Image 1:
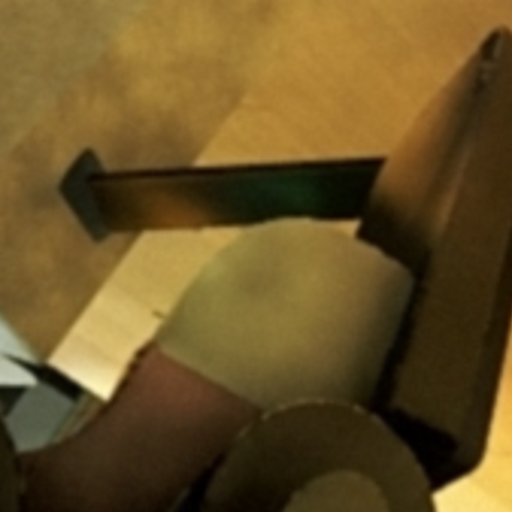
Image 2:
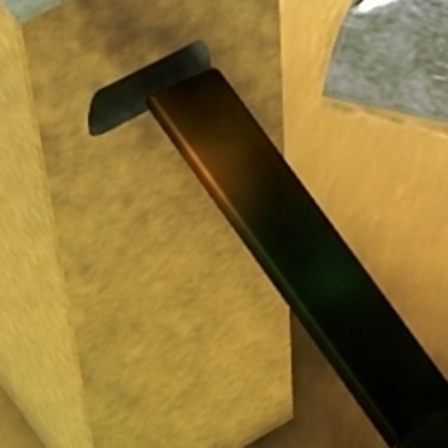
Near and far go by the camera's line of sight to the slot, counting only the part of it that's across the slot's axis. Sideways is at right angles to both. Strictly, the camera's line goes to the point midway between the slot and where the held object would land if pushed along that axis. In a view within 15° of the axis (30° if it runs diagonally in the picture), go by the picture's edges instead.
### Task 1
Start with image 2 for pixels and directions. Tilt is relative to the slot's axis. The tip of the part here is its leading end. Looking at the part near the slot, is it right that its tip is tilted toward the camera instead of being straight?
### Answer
Yes

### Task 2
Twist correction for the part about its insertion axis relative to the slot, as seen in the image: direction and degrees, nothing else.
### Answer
counterclockwise 13.4°

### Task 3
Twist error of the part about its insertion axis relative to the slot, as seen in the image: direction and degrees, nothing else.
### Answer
clockwise 13.4°

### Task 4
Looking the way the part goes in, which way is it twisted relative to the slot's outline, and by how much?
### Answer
Clockwise, 13.4°

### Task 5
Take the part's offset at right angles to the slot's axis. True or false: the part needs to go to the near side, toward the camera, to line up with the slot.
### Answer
False

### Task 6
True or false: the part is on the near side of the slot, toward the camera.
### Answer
True

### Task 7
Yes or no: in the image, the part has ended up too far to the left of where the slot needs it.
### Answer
No

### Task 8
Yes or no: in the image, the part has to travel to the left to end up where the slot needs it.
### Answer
Yes

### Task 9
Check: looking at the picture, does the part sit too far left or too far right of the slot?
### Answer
Too far right
